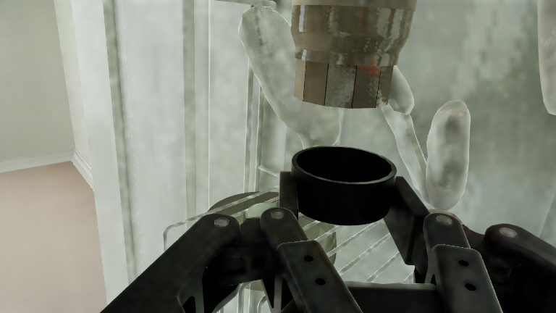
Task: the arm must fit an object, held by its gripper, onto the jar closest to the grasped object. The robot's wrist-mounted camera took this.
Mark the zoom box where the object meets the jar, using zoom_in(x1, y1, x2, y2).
zoom_in(190, 30, 440, 280)
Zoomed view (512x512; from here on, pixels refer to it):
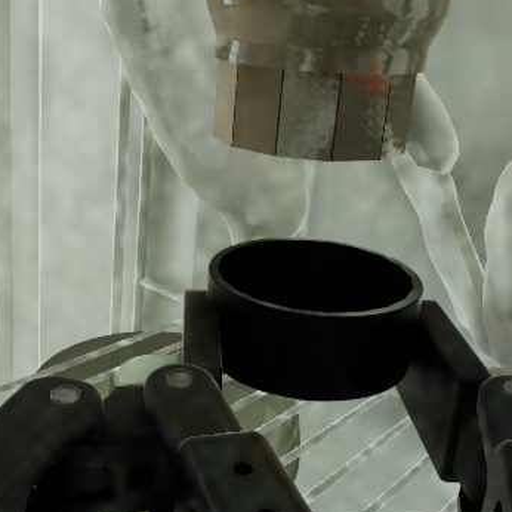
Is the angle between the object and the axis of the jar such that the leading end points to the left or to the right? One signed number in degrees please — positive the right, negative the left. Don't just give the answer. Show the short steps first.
Leading end at (313, 271)
10 mm back along its center line: (309, 314)
If it were straight, that would be at (308, 314)
The difference has a component of 1.0 px to the right
At about 4.69 px/mm, that's 1.0 / 4.69 = 0.2 mm
Its rear end leans asin(0.2 / 10) = 1° that way, so its leading end points to the left
Answer: -1
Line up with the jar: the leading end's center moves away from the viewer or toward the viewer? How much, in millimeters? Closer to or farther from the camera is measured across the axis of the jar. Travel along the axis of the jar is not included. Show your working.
Leading end at (313, 271), jar at (308, 141)
Gap along the axis ≈ 26.4 mm
Pushed straight on, it lands at (329, 148)
Its miss has a component of 5.0 px toward the viewer
Scale that way ≈ 0.96 px/mm
Offset = 5.0 / 0.96 = 5.2 mm
Answer: 5.2 mm away
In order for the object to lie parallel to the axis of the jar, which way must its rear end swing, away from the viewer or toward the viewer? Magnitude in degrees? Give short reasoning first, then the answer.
Leading end at (313, 271)
10 mm back along its center line: (309, 314)
If it were straight, that would be at (308, 314)
The difference has a component of 0.2 px away from the viewer
At about 1.87 px/mm, that's 0.2 / 1.87 = 0.1 mm
Its rear end leans asin(0.1 / 10) = 1° that way, so its leading end points toward the viewer
Answer: 1 degree toward
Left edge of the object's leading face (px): (209, 261)
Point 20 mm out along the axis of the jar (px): (297, 232)
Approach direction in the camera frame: [0.06, -0.93, -0.35]
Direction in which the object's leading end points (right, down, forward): [0.03, -0.93, -0.36]
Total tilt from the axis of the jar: 1 degree
